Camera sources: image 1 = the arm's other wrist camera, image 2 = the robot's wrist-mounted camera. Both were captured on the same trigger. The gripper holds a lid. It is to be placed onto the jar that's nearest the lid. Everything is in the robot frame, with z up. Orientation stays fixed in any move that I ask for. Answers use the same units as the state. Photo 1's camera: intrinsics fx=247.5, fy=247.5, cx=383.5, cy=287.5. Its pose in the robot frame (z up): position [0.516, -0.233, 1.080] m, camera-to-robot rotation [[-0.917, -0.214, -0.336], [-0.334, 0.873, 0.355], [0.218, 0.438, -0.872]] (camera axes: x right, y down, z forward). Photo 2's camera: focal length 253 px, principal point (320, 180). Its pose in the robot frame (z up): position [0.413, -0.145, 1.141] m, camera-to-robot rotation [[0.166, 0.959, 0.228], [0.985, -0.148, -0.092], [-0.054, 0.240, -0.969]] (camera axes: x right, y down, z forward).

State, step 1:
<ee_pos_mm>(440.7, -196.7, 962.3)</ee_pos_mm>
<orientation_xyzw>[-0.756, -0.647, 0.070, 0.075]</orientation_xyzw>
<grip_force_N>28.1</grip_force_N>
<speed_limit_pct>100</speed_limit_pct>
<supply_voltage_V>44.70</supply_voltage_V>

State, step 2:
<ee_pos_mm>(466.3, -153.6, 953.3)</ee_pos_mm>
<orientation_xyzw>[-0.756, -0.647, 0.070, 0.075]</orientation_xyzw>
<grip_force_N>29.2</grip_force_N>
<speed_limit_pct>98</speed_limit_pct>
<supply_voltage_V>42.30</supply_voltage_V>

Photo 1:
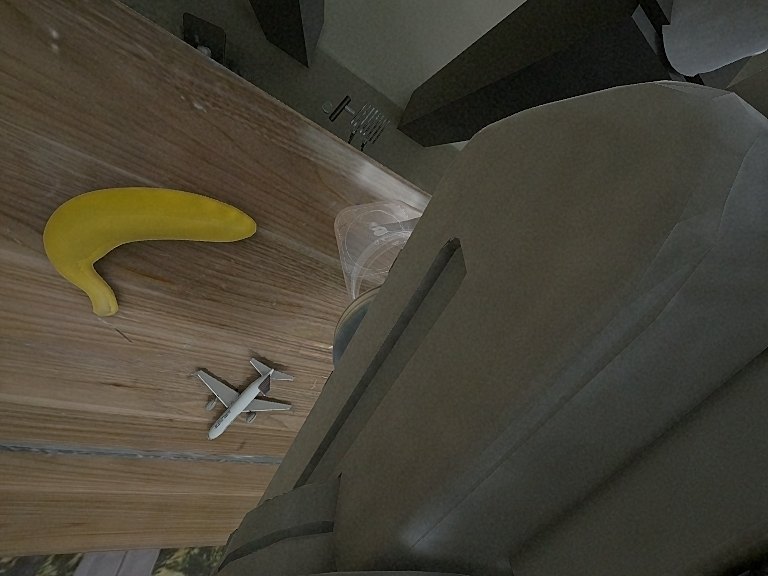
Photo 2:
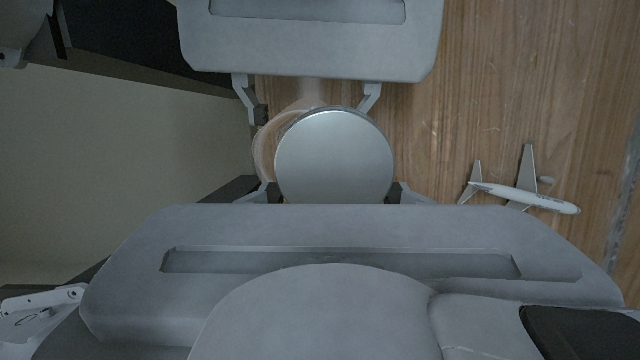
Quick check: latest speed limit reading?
98%
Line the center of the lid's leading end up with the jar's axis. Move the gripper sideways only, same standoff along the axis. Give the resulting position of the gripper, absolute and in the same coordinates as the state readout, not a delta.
(461.7, -180.2, 953.3)
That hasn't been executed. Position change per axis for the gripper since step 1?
(25.6, 43.1, -9.0)
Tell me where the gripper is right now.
(466.3, -153.6, 953.3)
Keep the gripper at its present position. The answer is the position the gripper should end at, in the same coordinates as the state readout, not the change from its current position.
(466.3, -153.6, 953.3)
